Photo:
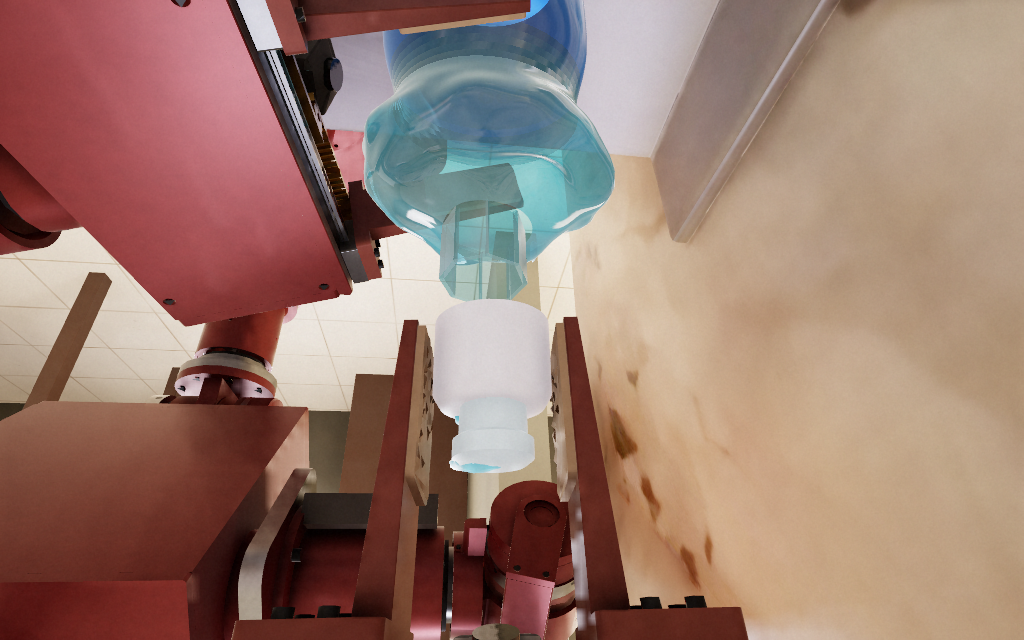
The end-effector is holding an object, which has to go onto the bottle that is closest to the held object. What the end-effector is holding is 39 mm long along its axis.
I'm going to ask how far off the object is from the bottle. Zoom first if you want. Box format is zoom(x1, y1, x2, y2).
zoom(280, 190, 630, 540)
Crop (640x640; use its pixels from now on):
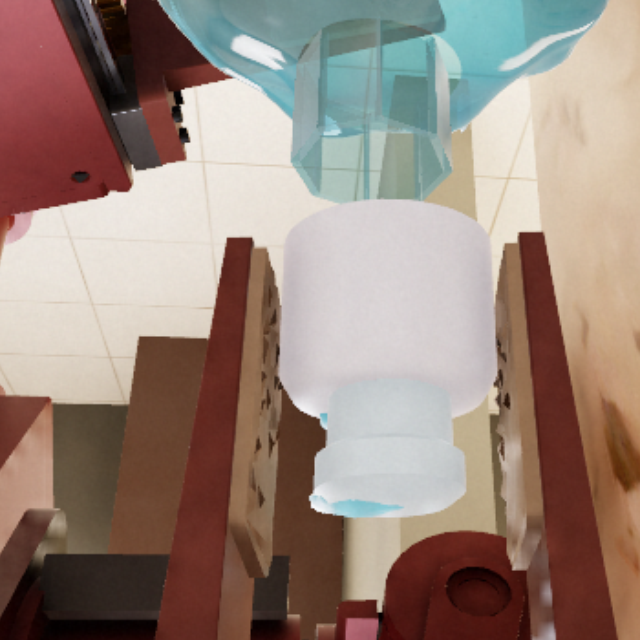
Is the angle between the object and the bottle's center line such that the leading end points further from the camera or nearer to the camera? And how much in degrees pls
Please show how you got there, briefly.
If it were straight, the object would be seen about 59° from end-on
It's seen about 63° from end-on
Its tail end leans 63 - 59 = 4° further from the camera, so its leading end points nearer to the camera
So: nearer, 4°
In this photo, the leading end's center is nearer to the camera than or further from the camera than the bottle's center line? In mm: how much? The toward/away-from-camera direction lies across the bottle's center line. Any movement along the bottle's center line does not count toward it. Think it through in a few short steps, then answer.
Leading end at (388, 250), bottle at (372, 166)
Gap along the axis ≈ 15.7 mm
Pushed straight on, it lands at (387, 166)
Its miss has a component of 0.8 px nearer to the camera
Scale that way ≈ 3.74 px/mm
Offset = 0.8 / 3.74 = 0.2 mm
So: nearer, 0.2 mm
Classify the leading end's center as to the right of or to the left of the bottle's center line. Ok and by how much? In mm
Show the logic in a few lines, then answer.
Leading end at (388, 250), bottle at (372, 166)
Gap along the axis ≈ 15.7 mm
Pushed straight on, it lands at (387, 166)
Its miss has a component of 14.9 px to the right
Scale that way ≈ 6.32 px/mm
Offset = 14.9 / 6.32 = 2.4 mm
So: right, 2.4 mm
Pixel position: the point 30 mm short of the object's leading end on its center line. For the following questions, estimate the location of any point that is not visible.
(388, 447)
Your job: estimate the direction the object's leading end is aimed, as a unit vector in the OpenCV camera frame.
[-0.02, -0.88, 0.47]
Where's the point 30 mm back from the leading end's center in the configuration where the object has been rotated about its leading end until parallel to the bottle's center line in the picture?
(389, 441)
